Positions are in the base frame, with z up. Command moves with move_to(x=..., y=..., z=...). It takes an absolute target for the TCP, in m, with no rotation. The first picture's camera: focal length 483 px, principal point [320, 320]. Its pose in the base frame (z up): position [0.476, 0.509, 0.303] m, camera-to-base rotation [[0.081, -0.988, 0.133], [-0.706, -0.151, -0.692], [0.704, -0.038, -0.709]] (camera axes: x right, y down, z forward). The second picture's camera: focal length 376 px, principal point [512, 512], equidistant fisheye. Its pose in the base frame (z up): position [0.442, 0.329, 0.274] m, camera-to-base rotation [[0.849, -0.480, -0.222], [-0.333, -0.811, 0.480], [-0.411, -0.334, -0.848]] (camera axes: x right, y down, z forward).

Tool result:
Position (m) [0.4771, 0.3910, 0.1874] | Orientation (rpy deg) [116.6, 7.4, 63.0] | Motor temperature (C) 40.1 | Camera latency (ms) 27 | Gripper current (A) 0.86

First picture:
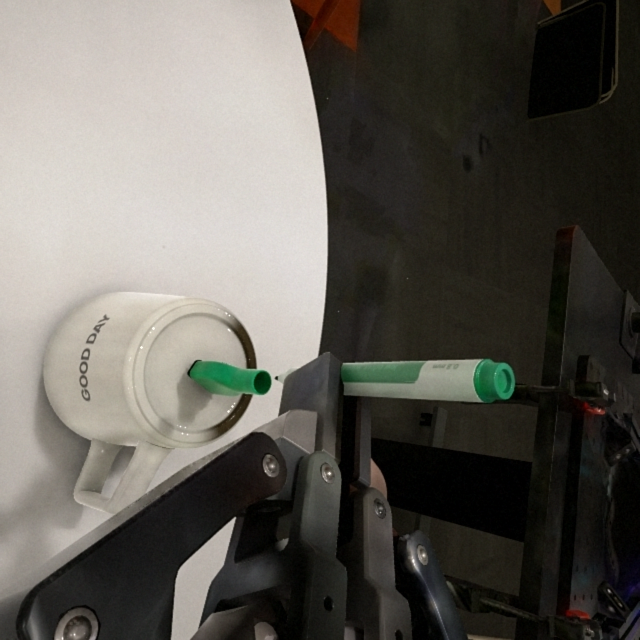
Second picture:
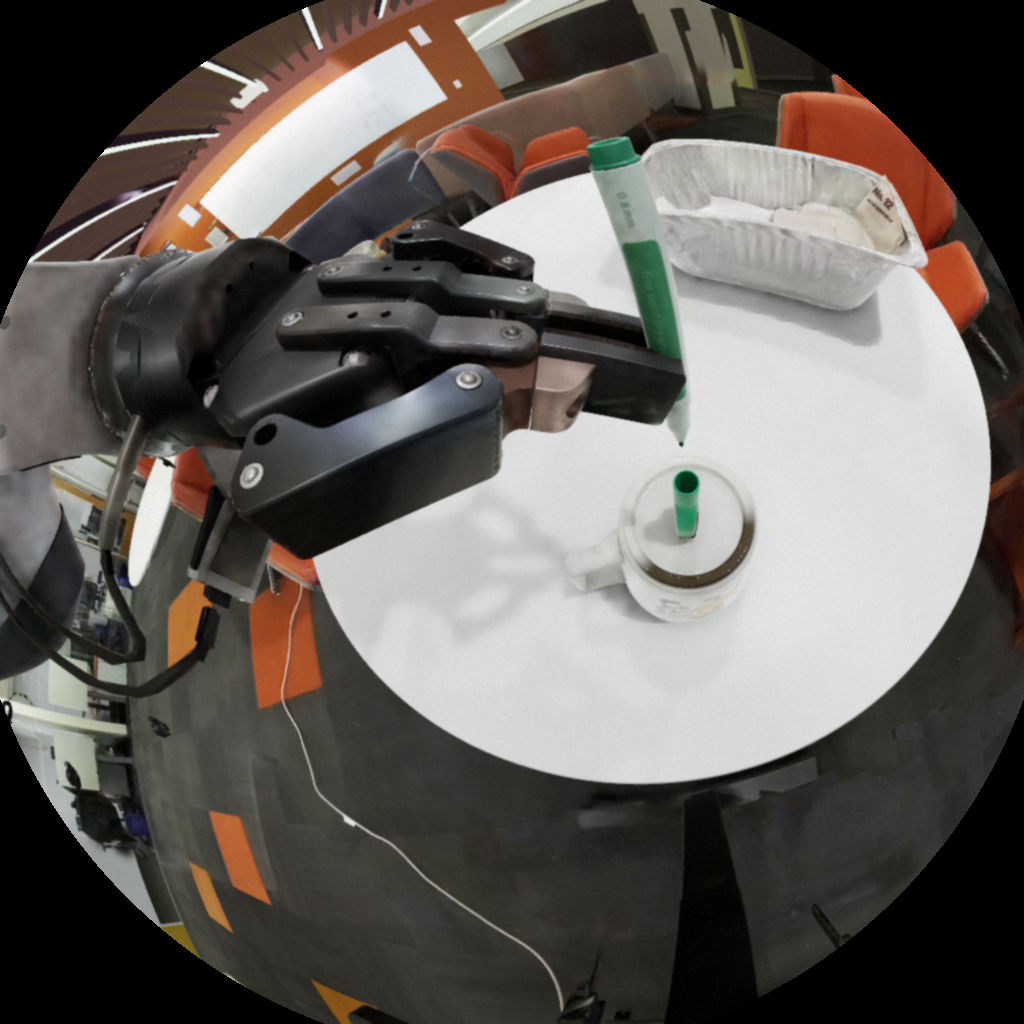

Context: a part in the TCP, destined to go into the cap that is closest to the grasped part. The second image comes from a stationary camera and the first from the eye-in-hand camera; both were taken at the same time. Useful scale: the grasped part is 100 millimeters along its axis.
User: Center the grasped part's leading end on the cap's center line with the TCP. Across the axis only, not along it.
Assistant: move_to(x=0.4749, y=0.3846, z=0.1874)
